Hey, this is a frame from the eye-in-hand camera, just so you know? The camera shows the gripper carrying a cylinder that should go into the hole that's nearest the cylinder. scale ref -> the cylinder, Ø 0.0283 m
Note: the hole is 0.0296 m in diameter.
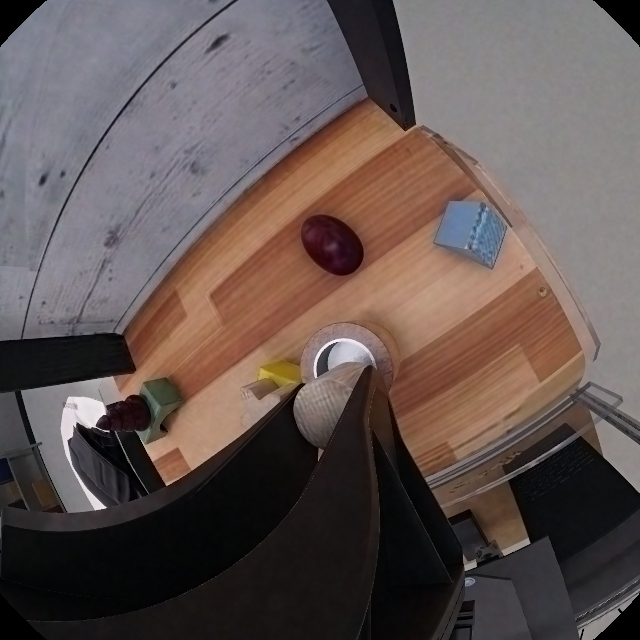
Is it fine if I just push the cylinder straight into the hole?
No. Swing the cylinder's tail end 4° right, pivoting on its leading end. Move the cylinder 9 mm left and 6 mm up in the image. Then slide it straight in.
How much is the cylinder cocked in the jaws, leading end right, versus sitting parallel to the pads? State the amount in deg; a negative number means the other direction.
0
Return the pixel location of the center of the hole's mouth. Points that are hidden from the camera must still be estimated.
(344, 371)
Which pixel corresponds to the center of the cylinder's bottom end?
(354, 392)
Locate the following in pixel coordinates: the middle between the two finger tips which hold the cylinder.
(337, 380)
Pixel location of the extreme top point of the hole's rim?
(344, 341)
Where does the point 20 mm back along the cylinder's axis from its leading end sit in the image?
(338, 407)
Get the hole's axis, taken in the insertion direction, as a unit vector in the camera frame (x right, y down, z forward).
[0.35, -0.03, 0.94]
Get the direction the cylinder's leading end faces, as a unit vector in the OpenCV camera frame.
[0.41, -0.07, 0.91]
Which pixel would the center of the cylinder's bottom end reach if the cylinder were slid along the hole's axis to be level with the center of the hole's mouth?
(361, 384)
